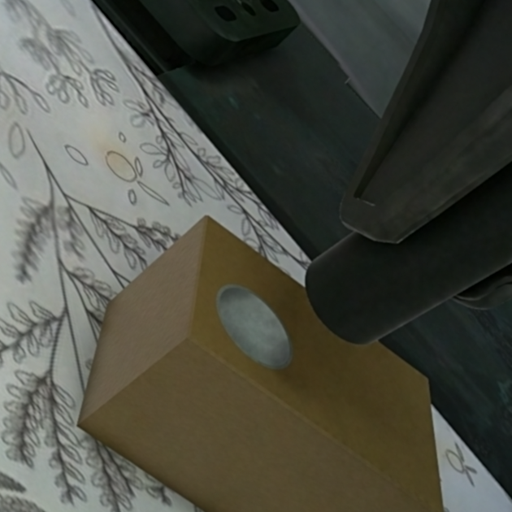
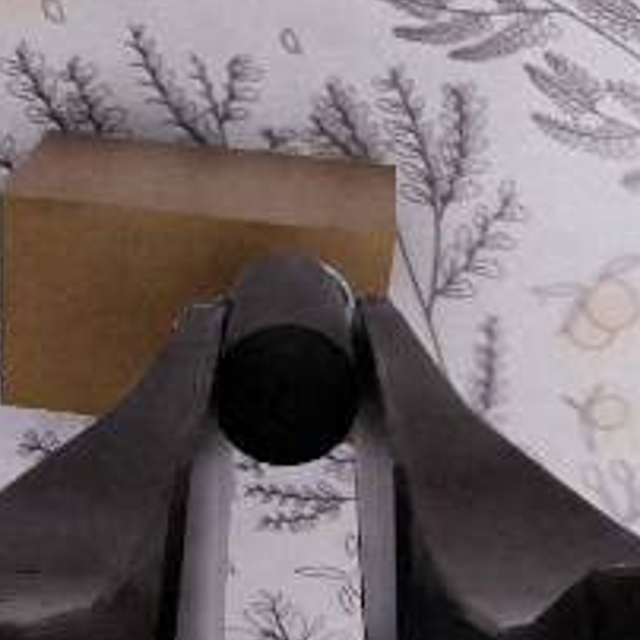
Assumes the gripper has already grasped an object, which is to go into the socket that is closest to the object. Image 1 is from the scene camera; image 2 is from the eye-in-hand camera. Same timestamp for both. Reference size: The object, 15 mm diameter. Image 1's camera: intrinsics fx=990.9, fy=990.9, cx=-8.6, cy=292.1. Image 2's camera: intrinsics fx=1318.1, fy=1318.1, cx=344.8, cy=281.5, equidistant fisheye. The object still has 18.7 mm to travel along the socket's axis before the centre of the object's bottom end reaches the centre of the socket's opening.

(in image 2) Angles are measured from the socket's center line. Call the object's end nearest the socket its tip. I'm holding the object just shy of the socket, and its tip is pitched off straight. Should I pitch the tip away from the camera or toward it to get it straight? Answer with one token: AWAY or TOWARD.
TOWARD
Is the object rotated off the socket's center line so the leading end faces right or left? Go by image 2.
Left
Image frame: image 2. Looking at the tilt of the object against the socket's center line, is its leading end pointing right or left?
Left
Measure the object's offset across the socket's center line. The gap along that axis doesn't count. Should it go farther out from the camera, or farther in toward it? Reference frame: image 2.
Farther out from the camera, 8.8 mm.
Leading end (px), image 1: (343, 300)
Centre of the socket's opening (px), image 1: (254, 325)
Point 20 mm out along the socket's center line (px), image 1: (344, 257)
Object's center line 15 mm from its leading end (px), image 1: (419, 251)
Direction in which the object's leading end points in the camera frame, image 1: [-0.43, 0.46, 0.78]
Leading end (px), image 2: (284, 310)
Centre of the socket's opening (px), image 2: (295, 312)
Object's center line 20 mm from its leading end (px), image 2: (285, 353)
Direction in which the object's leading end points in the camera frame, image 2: [-0.05, -0.22, 0.97]
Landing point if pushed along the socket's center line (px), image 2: (295, 253)
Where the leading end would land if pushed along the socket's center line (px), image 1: (256, 363)
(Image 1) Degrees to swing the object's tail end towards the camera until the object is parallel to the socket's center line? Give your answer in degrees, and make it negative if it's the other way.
-12
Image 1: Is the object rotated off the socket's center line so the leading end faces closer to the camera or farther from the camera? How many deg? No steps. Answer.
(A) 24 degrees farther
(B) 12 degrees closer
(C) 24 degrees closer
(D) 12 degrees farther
D
